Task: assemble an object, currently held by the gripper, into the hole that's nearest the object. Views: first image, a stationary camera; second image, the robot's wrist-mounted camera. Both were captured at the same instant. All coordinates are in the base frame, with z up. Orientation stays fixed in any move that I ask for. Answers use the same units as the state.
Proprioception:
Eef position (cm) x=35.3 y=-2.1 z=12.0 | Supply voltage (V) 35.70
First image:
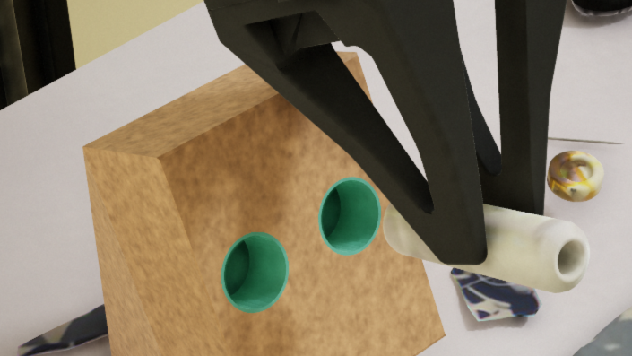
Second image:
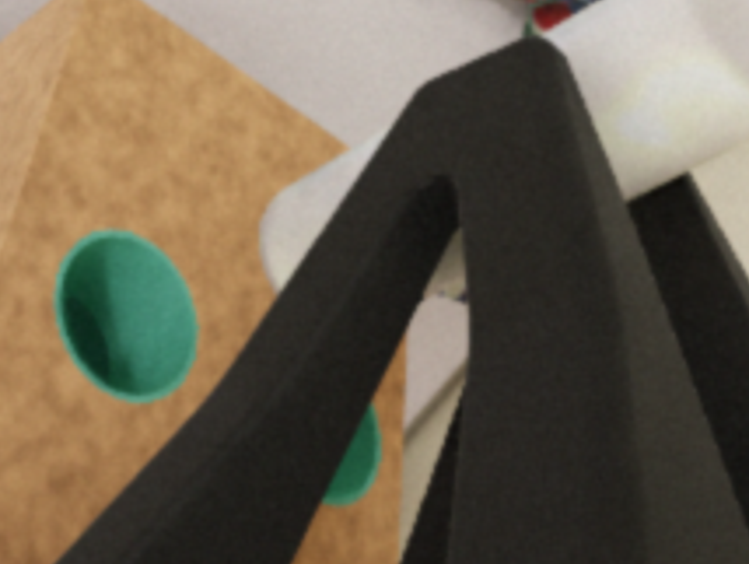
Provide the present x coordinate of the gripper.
35.3
